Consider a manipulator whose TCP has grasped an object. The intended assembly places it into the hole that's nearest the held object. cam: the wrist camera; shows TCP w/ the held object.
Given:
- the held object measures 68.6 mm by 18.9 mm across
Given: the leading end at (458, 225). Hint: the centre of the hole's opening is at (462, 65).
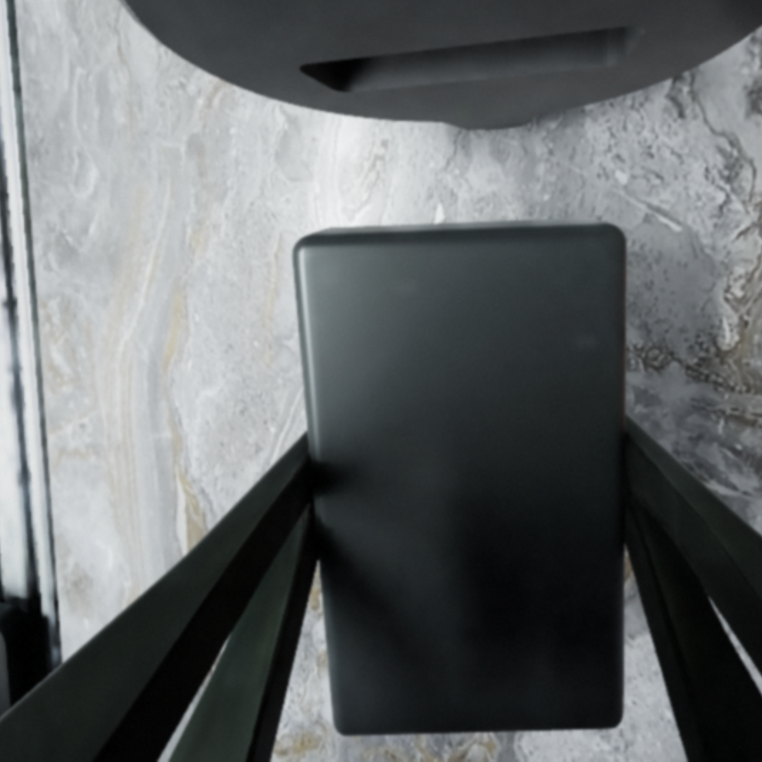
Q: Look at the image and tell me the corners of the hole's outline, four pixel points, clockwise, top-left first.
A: (290, 65), (650, 23), (621, 65), (339, 93)
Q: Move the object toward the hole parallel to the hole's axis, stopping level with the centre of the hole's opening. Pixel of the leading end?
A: (452, 66)
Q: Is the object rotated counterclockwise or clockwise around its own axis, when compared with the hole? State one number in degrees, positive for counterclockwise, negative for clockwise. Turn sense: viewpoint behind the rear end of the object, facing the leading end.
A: -10.4
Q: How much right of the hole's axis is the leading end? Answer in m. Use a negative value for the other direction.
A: -0.0022
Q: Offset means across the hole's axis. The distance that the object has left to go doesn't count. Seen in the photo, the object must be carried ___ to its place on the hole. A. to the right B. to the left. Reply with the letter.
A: A
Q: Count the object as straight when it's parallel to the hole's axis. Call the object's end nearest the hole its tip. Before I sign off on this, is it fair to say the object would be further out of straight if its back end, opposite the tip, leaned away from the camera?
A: Yes
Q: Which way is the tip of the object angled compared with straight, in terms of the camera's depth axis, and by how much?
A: Toward the camera, 3.2°
